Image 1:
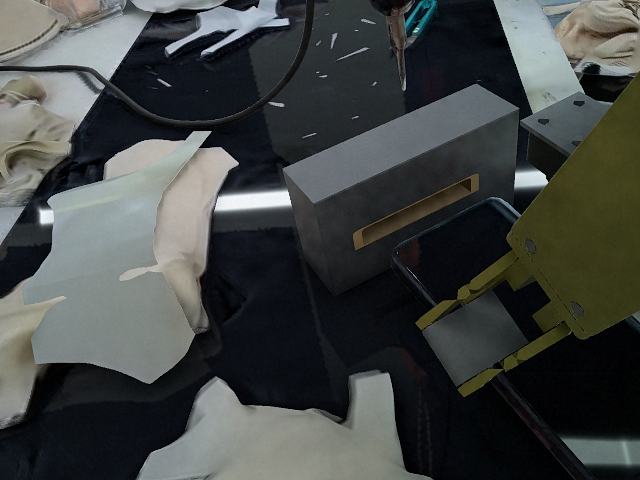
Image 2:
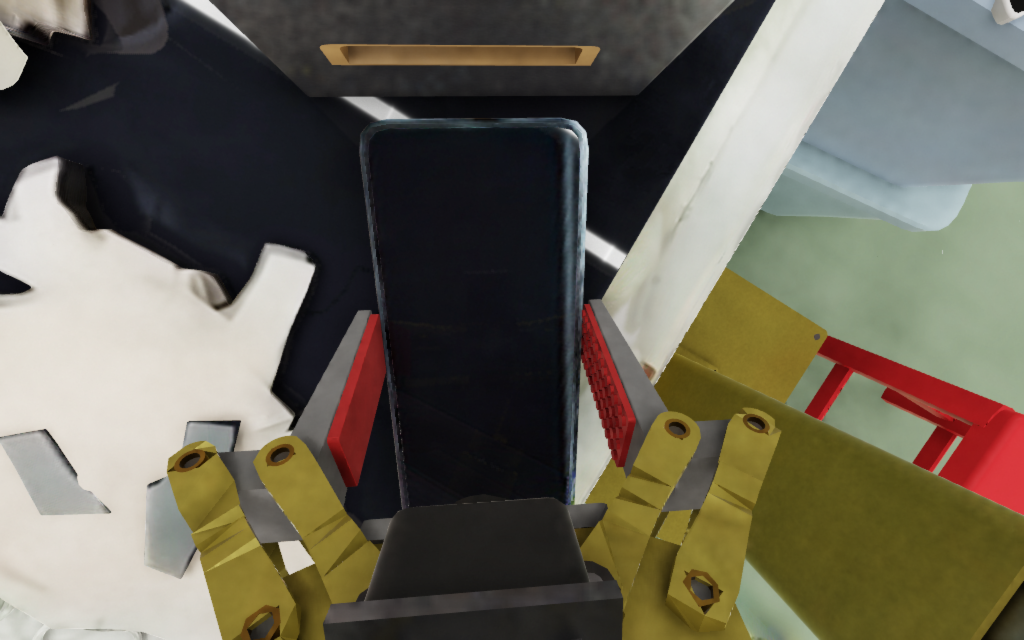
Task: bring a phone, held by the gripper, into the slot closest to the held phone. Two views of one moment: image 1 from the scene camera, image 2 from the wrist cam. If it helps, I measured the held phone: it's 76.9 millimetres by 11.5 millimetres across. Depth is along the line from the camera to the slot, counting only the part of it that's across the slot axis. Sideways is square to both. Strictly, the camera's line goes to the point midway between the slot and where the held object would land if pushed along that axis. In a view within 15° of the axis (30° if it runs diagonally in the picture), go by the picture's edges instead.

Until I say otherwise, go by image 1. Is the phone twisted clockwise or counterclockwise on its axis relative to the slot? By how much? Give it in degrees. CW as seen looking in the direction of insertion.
2° counterclockwise
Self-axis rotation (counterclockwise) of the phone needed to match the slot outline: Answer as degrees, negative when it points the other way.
-2
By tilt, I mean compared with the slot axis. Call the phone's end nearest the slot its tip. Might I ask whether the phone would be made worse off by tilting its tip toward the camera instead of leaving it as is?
Yes
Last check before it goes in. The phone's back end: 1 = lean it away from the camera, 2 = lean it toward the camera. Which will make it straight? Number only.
2
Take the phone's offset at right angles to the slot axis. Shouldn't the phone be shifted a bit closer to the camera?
Yes
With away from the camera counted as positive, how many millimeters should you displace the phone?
-1 mm
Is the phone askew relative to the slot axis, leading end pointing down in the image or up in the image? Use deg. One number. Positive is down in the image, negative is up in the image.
-3
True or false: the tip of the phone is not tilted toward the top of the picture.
False
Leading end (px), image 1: [441, 226]
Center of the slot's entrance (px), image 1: [418, 210]
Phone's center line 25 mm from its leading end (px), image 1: [468, 253]
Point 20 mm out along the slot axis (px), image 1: [437, 228]
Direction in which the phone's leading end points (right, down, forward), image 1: [-0.47, -0.61, 0.64]
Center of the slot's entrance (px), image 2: [464, 55]
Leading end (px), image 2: [474, 120]
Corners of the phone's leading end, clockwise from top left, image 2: [366, 118], [577, 114], [571, 122], [375, 125]
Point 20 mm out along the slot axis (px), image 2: [467, 119]
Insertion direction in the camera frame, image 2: [-0.04, -0.99, -0.16]
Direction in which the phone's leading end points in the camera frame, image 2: [-0.03, -0.97, -0.24]
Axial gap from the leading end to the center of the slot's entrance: 20 mm
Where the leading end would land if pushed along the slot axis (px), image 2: [470, 55]
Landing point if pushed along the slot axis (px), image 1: [421, 208]
